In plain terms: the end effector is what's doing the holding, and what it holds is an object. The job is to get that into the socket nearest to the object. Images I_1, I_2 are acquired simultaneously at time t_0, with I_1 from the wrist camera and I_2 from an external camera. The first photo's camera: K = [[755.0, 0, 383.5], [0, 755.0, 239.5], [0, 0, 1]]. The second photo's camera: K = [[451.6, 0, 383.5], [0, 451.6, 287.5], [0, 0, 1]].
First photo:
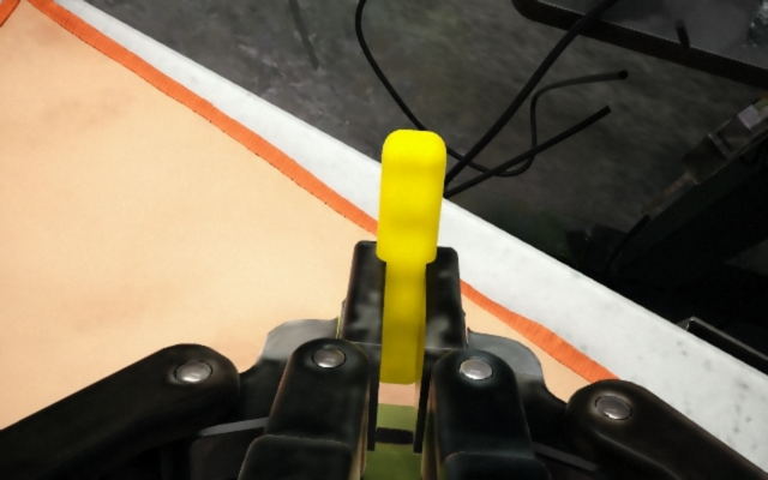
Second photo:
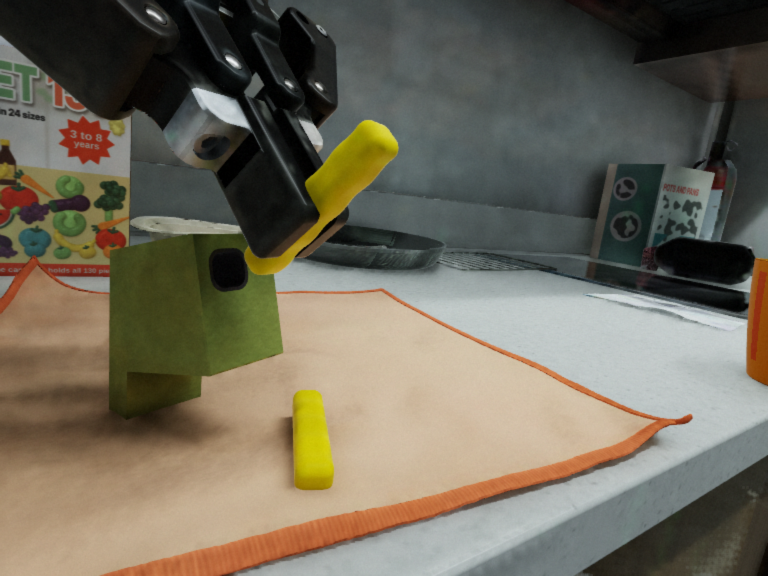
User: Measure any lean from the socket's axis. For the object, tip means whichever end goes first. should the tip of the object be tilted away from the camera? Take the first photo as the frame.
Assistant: no
